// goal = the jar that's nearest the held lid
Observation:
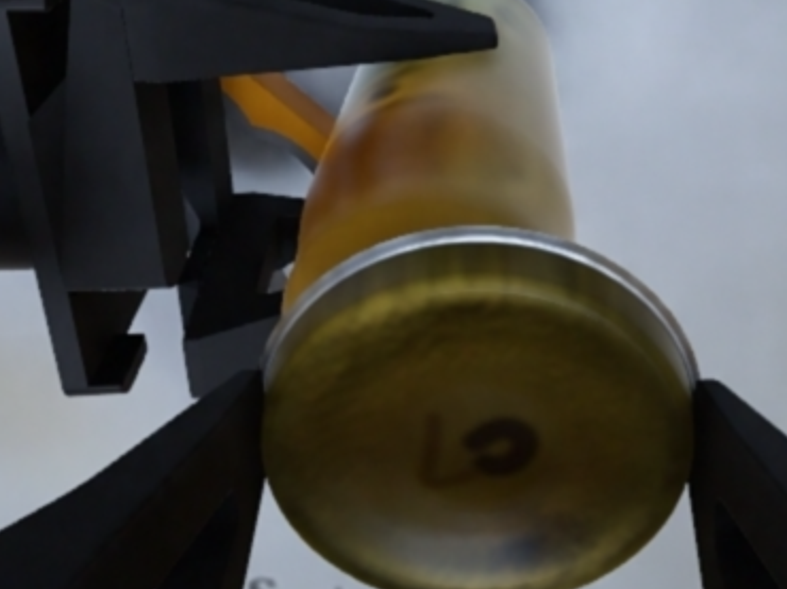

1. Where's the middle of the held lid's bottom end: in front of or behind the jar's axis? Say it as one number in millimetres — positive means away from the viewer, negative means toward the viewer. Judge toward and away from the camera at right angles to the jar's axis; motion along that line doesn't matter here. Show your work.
Leading end at (479,408), jar at (426,343)
Gap along the axis ≈ 30.8 mm
Pushed straight on, it lands at (484,273)
Its miss has a component of 73.6 px toward the viewer
Scale that way ≈ 4.78 px/mm
Offset = 73.6 / 4.78 = 15.4 mm
=> -15.4
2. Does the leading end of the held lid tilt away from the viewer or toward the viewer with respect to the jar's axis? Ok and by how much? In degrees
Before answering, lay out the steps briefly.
Leading end at (479,408)
10 mm back along its center line: (478,465)
If it were straight, that would be at (477,467)
The difference has a component of 1.6 px toward the viewer
At about 5.97 px/mm, that's 1.6 / 5.97 = 0.3 mm
Its tail end leans asin(0.3 / 10) = 2° that way, so its leading end points away from the viewer
=> 2° away
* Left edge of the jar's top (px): (285,333)
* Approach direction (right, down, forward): [0.00, -0.41, 0.91]
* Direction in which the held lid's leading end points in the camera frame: [-0.01, -0.39, 0.92]
